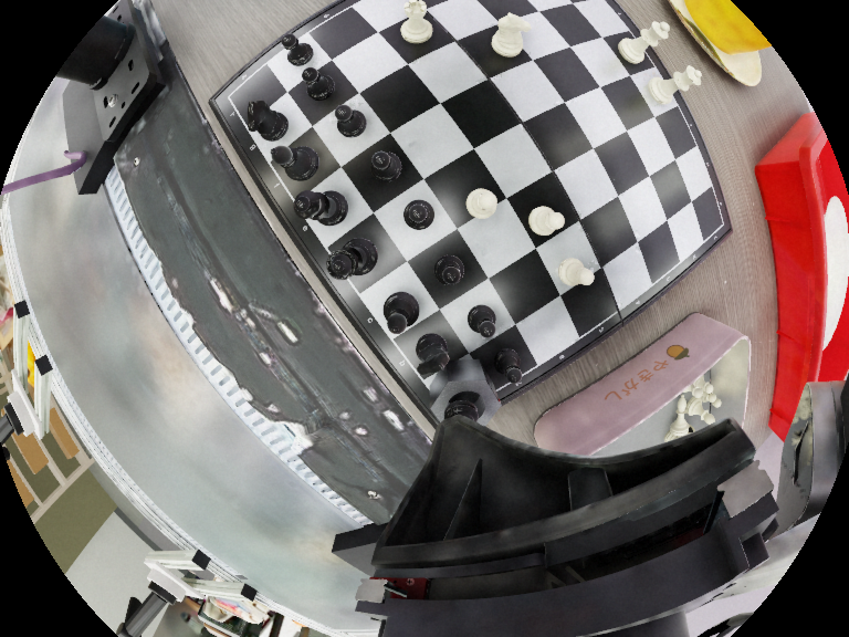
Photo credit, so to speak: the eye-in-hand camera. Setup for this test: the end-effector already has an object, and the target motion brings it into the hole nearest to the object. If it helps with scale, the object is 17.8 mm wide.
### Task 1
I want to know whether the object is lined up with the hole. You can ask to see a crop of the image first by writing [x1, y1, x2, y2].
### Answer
[410, 330, 530, 450]
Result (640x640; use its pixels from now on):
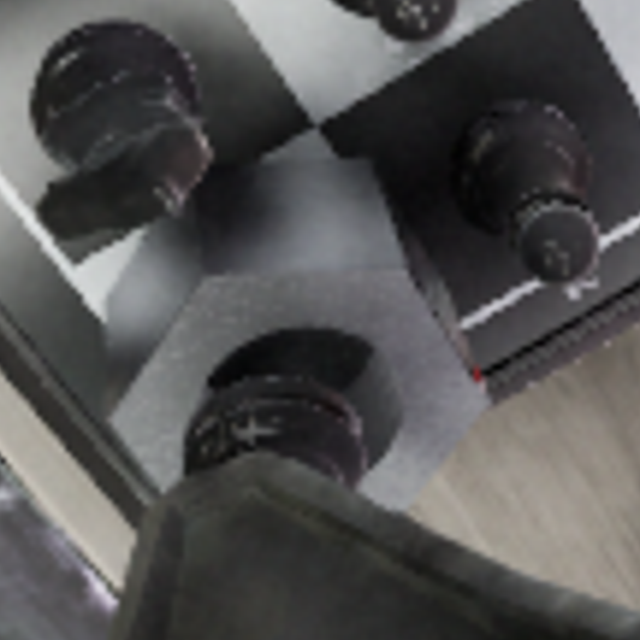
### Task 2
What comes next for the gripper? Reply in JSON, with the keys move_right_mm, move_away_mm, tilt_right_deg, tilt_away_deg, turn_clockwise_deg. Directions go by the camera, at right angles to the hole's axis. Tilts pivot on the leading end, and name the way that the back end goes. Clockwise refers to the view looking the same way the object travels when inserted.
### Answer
{"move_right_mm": 3.3, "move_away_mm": 0.8, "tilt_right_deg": 3, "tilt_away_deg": -12, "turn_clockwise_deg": 0}
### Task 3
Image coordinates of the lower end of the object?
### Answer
(270, 434)
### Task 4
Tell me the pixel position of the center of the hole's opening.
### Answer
(300, 415)
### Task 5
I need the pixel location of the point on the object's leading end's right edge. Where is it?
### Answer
(358, 421)
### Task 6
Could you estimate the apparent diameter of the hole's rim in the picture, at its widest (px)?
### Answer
210 px
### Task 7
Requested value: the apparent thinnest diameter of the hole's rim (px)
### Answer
169 px
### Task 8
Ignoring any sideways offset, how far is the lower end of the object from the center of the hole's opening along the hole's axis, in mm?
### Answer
3.5 mm
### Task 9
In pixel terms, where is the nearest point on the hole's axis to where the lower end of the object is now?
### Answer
(304, 434)
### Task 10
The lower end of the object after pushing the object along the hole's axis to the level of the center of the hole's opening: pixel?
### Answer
(267, 414)
